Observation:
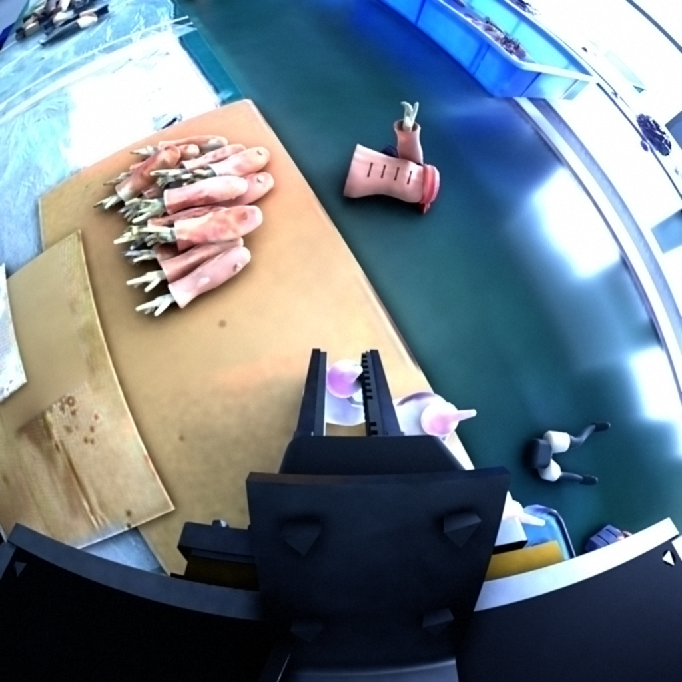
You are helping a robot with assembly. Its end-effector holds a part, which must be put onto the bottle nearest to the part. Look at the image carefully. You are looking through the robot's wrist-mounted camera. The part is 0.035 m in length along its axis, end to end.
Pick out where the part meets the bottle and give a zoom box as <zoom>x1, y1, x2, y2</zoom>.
<zoom>270, 310, 390, 430</zoom>
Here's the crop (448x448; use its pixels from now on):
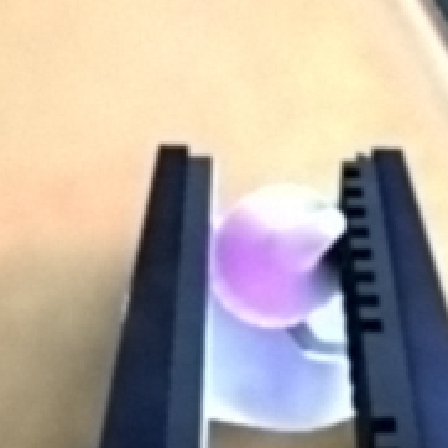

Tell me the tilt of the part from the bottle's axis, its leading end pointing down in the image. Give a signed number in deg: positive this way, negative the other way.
1

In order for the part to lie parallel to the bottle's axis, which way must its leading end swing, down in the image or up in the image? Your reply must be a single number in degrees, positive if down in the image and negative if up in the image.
-1

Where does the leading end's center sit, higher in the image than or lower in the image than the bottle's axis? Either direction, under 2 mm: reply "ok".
higher
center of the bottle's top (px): [337, 305]
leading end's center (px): [270, 262]
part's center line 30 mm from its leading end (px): [317, 228]
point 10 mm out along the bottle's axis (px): [356, 300]
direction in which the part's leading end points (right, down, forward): [-0.16, 0.23, 0.96]
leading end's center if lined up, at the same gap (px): [337, 305]
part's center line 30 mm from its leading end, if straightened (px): [320, 232]
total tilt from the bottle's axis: 1°
